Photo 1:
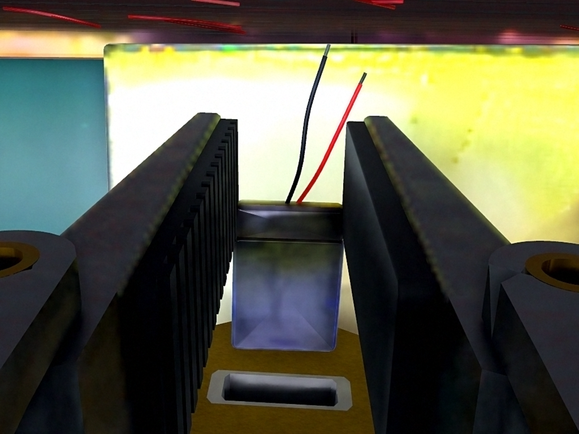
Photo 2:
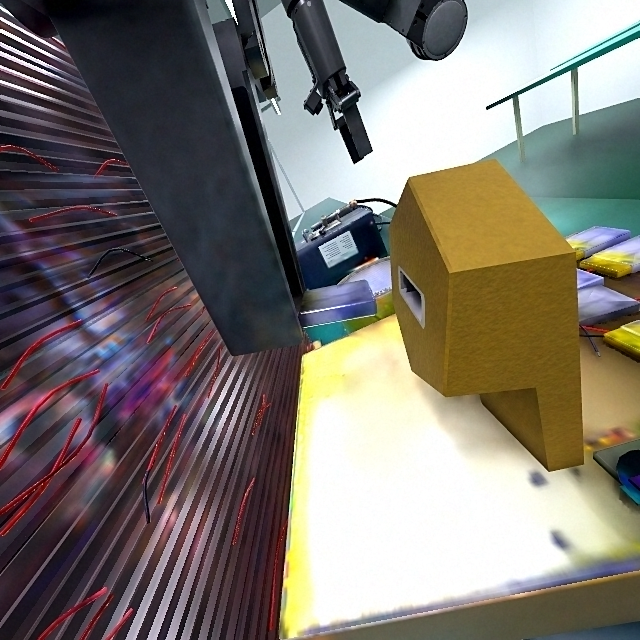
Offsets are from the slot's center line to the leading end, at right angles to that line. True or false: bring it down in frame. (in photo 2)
True
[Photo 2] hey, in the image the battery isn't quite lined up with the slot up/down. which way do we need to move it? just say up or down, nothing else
down
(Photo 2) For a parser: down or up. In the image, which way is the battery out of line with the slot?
up
